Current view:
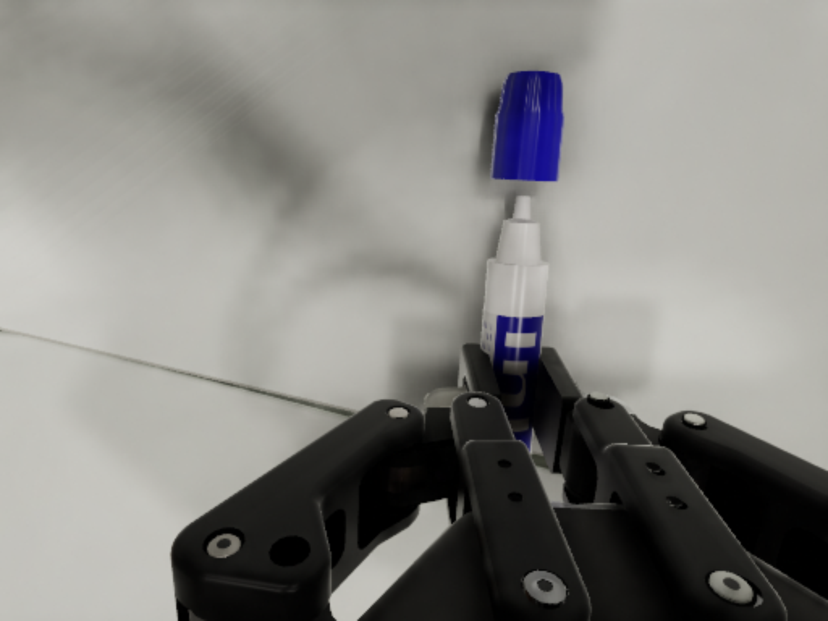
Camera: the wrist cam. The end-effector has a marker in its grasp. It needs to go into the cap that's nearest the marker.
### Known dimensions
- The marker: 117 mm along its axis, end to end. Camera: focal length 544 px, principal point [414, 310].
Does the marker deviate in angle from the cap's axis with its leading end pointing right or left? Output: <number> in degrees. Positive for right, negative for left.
0
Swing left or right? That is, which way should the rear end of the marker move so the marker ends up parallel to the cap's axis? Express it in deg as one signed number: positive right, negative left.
0
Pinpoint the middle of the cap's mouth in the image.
[523, 180]
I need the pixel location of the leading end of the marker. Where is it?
[523, 196]
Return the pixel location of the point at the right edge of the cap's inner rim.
[551, 181]
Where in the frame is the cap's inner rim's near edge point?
[523, 180]
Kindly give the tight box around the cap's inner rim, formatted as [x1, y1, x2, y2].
[496, 178, 551, 181]
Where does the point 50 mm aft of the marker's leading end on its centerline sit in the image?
[508, 365]
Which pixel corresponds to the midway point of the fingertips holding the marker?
[504, 372]
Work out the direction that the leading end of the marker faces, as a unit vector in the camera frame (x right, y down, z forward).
[0.04, -0.97, -0.22]
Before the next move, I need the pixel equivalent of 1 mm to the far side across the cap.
0.0
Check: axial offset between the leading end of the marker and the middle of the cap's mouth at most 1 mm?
no
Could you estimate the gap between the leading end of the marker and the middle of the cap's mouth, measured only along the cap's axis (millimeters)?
4.4 mm
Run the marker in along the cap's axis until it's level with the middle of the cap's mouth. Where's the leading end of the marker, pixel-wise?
[525, 180]
